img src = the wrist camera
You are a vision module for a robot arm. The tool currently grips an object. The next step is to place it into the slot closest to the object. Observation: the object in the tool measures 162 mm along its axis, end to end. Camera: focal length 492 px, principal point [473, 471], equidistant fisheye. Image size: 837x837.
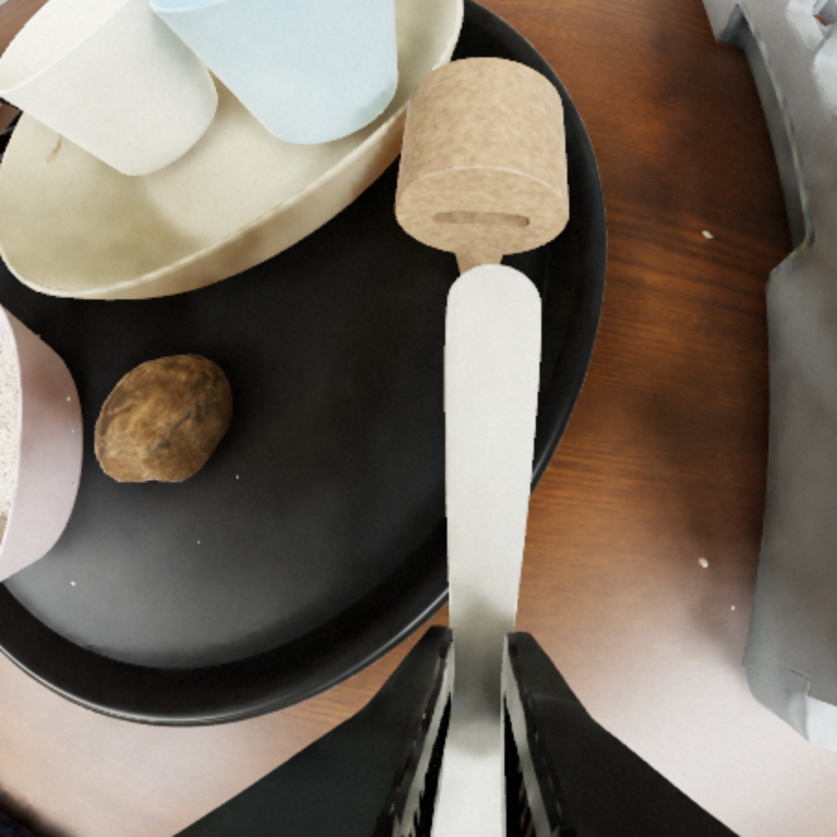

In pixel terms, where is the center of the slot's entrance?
[481, 218]
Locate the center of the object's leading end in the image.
[495, 266]
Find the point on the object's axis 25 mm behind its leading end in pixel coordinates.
[492, 355]
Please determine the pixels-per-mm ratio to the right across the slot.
4.1
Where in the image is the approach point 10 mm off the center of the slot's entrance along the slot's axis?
[480, 253]
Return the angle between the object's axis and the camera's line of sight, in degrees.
53.8
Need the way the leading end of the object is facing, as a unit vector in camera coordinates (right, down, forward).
[0.05, -0.98, 0.21]
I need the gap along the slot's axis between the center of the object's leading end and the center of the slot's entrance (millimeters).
10.5
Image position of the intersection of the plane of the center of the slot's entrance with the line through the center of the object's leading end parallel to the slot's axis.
[496, 230]
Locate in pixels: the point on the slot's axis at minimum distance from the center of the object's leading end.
[480, 254]
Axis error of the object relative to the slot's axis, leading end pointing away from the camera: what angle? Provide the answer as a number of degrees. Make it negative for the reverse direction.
10.2
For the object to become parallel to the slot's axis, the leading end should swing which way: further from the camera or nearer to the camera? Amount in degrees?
10.2° nearer
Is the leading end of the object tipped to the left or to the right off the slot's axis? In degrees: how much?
0.5° right
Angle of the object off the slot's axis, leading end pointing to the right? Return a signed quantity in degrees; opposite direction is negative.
0.5
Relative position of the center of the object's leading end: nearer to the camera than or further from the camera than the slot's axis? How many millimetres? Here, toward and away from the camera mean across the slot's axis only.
6.0 mm further
